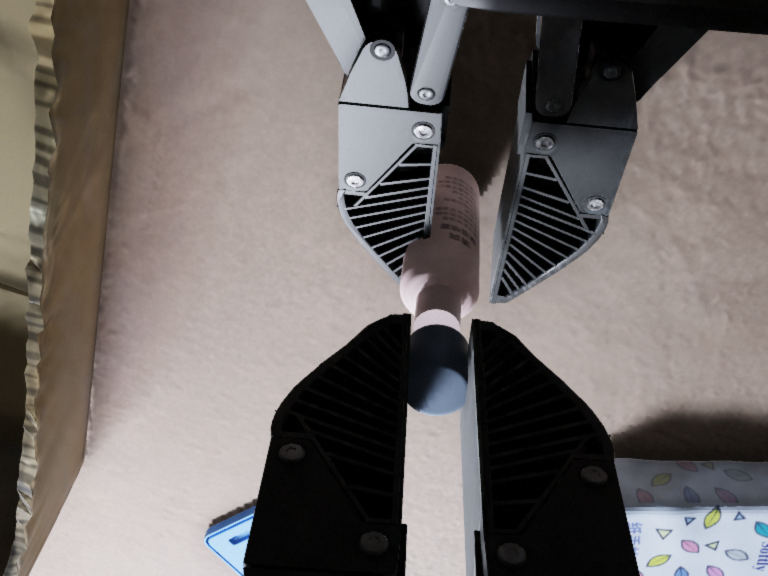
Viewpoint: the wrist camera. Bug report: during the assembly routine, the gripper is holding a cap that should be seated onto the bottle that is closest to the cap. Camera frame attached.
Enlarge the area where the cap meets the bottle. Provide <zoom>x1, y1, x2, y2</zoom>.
<zoom>330, 250, 500, 420</zoom>
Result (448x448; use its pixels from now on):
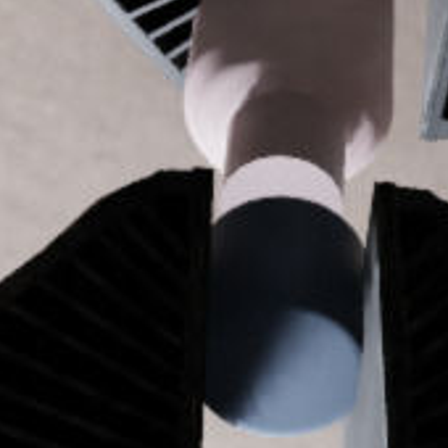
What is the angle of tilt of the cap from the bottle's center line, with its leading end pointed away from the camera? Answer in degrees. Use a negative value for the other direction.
1
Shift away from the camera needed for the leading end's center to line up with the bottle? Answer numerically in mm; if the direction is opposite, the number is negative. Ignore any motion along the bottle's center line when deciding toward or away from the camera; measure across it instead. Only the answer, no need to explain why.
3.8
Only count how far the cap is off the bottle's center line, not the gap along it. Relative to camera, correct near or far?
Far
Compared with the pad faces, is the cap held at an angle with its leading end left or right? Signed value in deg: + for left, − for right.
0
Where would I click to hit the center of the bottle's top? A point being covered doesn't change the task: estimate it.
(281, 207)
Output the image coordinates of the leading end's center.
(280, 262)
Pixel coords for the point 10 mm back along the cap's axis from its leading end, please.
(280, 333)
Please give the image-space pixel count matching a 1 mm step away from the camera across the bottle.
8.7
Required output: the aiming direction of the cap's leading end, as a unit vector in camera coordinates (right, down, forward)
[0.05, -0.54, 0.84]
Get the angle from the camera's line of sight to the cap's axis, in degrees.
36
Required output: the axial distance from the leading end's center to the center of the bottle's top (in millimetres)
13.5
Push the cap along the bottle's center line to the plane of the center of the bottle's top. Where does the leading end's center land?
(286, 173)
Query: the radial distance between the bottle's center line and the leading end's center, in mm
3.9
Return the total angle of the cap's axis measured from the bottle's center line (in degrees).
2
